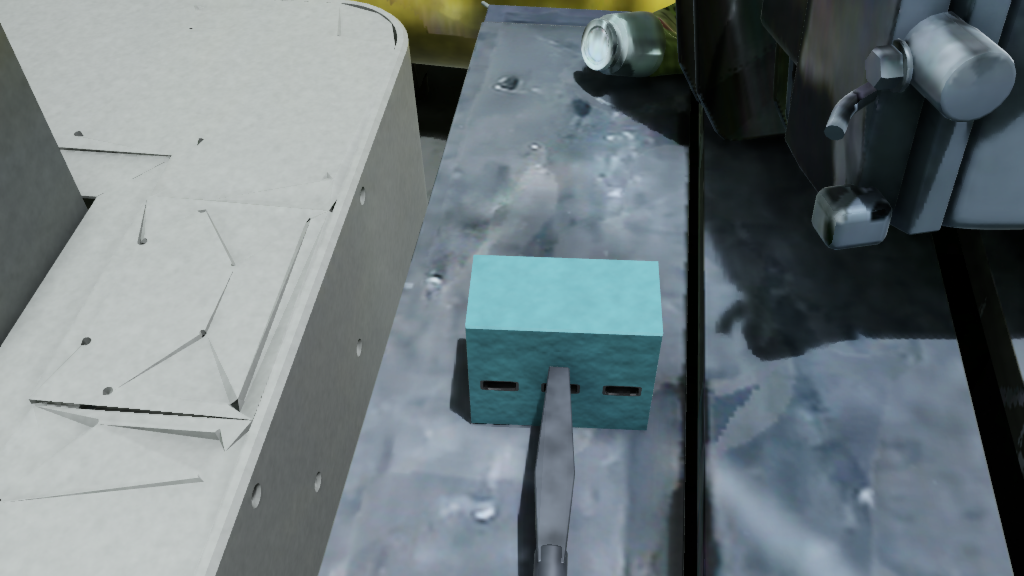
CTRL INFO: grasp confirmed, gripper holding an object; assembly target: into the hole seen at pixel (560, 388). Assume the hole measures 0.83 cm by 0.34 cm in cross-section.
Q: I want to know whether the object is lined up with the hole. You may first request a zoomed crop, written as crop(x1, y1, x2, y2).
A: crop(500, 310, 640, 450)
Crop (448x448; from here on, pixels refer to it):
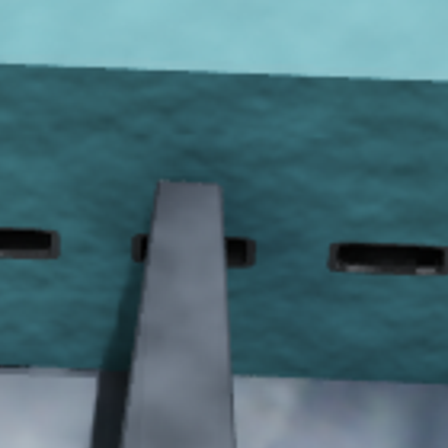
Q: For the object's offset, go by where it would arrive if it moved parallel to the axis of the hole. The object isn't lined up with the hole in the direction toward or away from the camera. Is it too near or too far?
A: Too near
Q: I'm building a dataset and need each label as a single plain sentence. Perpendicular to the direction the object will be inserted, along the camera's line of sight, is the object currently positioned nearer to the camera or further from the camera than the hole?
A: It is positioned nearer to the camera.
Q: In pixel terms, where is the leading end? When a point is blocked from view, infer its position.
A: (189, 184)
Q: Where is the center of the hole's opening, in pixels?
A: (193, 250)
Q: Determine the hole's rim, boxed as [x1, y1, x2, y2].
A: [140, 235, 247, 266]
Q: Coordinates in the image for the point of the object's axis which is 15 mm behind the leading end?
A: (182, 349)
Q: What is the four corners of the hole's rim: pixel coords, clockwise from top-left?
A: (141, 235), (247, 239), (246, 266), (140, 262)
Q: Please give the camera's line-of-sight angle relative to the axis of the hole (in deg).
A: 53°
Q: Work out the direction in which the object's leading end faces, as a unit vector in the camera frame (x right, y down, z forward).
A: [0.07, -0.74, 0.67]
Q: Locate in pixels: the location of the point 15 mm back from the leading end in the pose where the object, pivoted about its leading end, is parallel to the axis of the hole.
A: (184, 346)
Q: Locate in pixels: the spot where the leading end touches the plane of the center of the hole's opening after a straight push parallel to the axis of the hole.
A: (189, 181)
